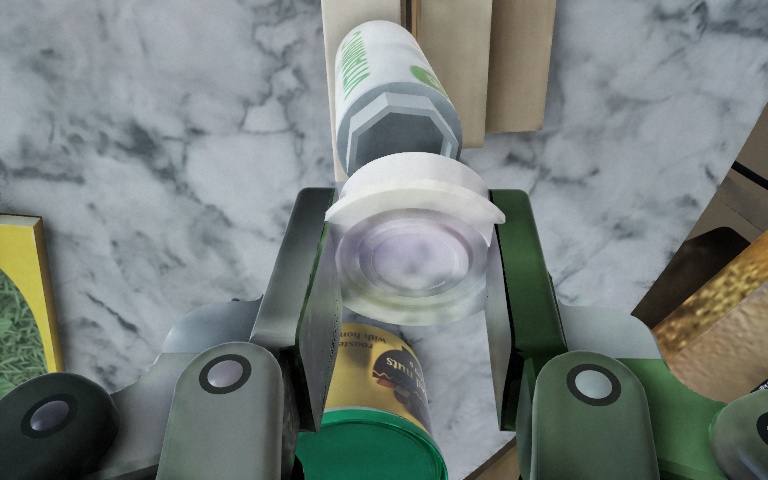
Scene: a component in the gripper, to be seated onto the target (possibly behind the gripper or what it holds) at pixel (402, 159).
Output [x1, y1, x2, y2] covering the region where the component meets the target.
[260, 40, 540, 320]
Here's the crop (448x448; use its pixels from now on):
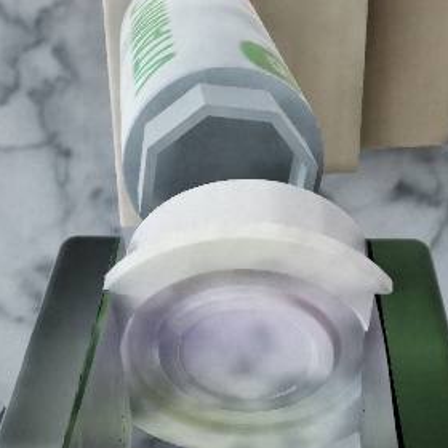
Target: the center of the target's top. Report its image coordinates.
(227, 190)
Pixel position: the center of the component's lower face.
(248, 275)
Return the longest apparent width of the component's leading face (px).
250
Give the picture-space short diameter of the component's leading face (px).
183
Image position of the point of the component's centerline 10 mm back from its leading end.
(246, 340)
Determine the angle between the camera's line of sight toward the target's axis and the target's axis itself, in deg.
23
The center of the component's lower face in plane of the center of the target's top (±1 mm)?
No
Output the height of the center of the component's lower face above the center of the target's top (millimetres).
18.4
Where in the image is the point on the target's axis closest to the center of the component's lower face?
(243, 252)
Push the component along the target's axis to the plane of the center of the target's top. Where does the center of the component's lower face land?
(232, 212)
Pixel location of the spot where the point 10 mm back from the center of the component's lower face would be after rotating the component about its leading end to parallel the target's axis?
(259, 318)
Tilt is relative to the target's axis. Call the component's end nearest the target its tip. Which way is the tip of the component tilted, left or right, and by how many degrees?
Right, 11 degrees
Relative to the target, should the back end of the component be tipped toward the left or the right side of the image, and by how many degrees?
Toward the right side, 11 degrees
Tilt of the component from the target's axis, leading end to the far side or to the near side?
Near side
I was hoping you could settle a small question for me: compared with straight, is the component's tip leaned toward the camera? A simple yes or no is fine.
Yes
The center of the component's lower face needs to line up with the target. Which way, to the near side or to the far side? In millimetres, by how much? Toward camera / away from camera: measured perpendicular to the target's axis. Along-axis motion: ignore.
3.1 mm to the near side
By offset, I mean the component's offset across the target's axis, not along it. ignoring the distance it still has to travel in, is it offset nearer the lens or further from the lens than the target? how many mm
further from the lens, 3.1 mm
